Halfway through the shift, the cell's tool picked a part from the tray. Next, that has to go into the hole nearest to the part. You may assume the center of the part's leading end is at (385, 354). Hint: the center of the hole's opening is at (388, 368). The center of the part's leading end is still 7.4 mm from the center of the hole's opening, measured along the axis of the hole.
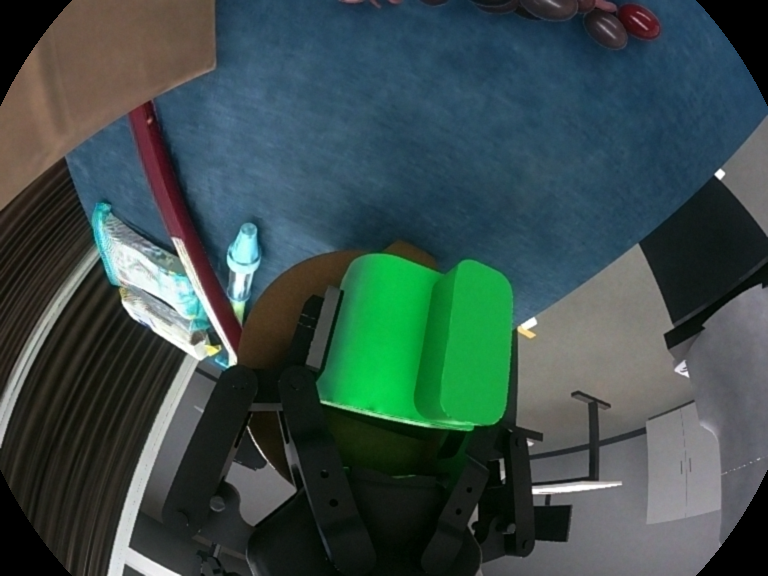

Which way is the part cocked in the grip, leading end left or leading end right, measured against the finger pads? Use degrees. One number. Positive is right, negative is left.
1.4
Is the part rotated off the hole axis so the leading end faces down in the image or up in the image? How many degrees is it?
Up, 9.5°
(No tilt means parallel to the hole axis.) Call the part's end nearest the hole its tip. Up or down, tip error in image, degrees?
Up 9.5°
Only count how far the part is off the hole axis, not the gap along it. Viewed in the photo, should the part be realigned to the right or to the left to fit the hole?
Right
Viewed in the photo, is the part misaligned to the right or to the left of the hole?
Left
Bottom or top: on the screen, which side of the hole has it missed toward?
top
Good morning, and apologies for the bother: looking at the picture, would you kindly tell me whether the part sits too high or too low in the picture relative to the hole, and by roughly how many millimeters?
Too high, by 4 mm
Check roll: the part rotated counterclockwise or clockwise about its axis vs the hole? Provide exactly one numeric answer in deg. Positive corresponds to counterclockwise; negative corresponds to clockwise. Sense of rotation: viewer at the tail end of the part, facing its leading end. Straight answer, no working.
5.5
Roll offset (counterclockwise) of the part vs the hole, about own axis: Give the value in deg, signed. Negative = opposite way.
5.5
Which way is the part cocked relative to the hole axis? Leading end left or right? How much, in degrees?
Right, 4.6°
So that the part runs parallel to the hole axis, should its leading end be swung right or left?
Left
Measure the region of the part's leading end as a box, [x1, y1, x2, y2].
[307, 279, 447, 427]
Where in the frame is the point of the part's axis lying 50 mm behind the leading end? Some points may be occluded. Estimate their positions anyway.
(434, 329)
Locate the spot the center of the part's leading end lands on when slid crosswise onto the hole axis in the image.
(395, 364)
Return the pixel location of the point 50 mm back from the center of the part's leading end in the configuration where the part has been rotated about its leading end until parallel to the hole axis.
(443, 309)
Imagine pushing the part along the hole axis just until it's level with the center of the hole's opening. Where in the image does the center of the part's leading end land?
(379, 358)
